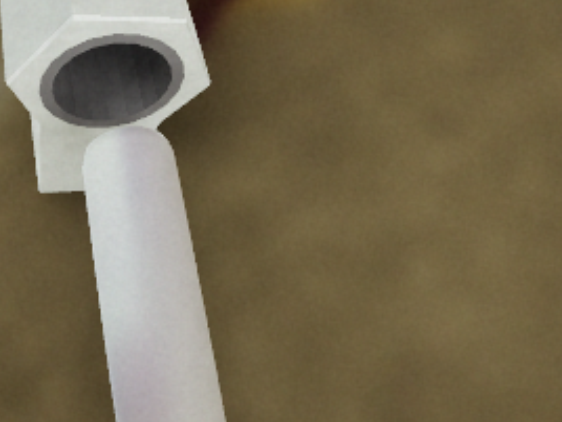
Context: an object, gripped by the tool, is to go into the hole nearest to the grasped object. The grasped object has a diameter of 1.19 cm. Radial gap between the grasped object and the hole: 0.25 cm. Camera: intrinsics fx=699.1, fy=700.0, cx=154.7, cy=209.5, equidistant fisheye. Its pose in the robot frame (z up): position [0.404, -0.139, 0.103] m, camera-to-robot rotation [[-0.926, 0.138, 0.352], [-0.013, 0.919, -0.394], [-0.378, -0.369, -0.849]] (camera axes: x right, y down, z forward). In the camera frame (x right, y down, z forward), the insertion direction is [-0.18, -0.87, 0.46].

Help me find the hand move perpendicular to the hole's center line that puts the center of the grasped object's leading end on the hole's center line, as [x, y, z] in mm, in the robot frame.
[0.4, 0.1, -0.5]
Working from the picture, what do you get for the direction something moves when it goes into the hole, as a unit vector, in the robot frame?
[0.21, -0.98, 0.00]
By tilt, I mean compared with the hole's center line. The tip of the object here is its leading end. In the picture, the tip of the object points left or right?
right
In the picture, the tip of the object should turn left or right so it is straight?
left
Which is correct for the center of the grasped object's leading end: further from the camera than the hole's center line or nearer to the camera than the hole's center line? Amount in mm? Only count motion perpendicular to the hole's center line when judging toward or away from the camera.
0.6 mm nearer
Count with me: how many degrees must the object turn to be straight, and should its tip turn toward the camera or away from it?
2.3 degrees, toward the camera.
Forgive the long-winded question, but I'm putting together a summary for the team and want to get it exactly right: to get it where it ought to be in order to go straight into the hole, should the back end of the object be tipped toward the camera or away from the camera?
Away
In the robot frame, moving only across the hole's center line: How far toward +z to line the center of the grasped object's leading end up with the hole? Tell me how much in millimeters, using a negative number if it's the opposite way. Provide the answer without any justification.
-0.5
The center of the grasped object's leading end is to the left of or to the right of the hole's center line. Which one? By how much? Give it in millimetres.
0.2 mm right
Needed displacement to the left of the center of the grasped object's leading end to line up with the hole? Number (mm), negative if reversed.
0.2
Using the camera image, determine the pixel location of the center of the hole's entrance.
(112,84)
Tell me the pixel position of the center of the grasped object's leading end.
(126,147)
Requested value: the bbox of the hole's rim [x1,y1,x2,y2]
[51, 43, 171, 120]
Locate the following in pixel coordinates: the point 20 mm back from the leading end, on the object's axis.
(148,287)
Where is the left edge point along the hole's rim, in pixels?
(52,96)
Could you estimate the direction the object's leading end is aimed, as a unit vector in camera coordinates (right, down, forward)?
[-0.15, -0.86, 0.50]
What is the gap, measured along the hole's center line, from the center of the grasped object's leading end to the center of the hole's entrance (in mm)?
11.1
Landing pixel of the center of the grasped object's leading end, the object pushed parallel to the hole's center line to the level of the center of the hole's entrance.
(113,81)
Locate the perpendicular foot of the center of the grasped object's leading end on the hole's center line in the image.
(125,150)
